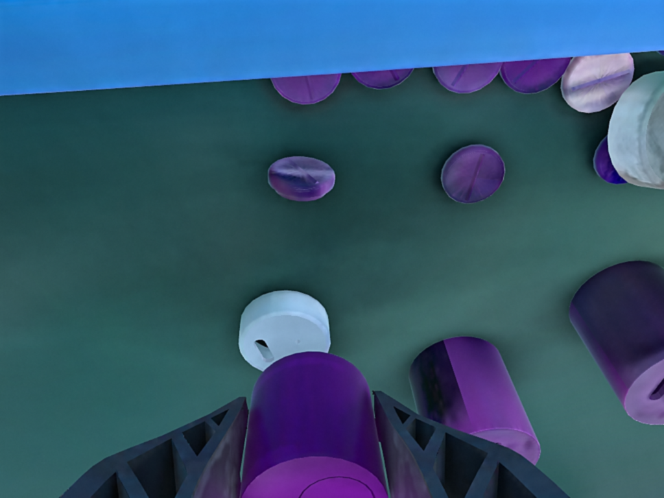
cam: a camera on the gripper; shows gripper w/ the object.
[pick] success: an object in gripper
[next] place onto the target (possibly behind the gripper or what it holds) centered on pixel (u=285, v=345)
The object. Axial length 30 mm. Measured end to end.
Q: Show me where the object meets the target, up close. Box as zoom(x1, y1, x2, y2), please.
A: zoom(170, 218, 450, 498)
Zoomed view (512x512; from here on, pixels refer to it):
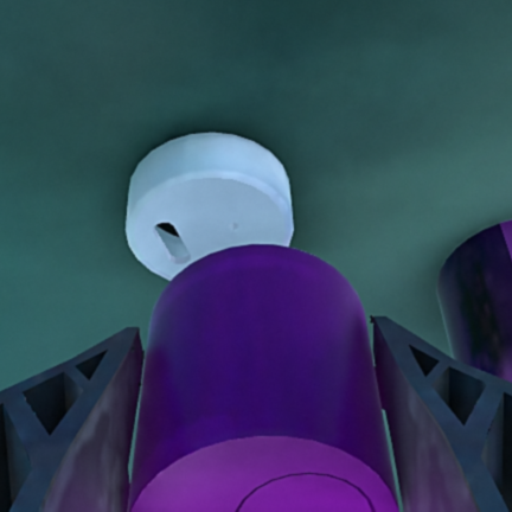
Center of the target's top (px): [210, 232]
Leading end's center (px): [258, 331]
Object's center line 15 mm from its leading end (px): [260, 421]
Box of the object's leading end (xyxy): [149, 242, 365, 412]
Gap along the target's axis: 15.1 mm
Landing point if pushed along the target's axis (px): [253, 243]
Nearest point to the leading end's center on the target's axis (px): [211, 321]

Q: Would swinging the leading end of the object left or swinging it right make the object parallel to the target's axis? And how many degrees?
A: 1 degree left

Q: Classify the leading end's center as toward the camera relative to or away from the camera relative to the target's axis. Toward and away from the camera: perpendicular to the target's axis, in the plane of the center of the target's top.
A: Away

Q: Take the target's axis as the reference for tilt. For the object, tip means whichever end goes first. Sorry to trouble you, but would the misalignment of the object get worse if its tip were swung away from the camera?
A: Yes
